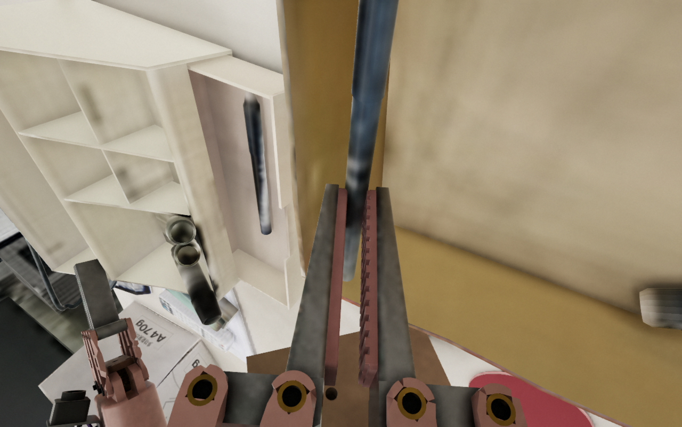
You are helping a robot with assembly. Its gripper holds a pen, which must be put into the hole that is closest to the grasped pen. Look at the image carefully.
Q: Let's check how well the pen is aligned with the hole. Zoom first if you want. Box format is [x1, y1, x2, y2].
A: [240, 170, 480, 410]
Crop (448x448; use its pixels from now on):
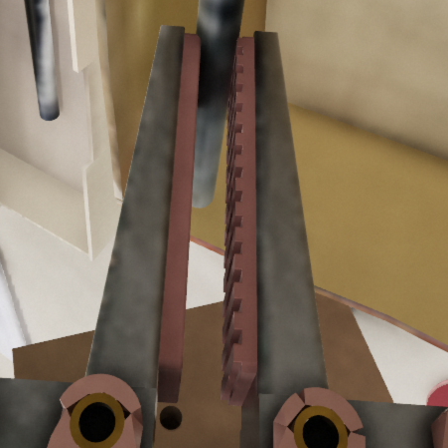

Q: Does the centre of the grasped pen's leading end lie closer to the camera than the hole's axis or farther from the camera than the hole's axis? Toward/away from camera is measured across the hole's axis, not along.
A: Farther

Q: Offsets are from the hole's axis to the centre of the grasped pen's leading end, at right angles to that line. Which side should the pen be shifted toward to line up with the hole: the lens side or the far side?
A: the lens side

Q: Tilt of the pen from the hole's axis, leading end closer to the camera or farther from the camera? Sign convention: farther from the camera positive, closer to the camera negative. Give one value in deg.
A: +6
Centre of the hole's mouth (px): [170, 417]
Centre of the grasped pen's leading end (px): [198, 196]
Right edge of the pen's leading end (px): [213, 198]
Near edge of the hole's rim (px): [169, 429]
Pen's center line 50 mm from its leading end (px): [213, 64]
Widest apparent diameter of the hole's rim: 24 px
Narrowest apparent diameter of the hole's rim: 23 px
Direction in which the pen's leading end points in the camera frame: [-0.05, 0.63, 0.77]
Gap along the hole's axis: 125.4 mm
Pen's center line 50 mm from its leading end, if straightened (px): [217, 43]
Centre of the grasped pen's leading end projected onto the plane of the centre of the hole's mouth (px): [173, 392]
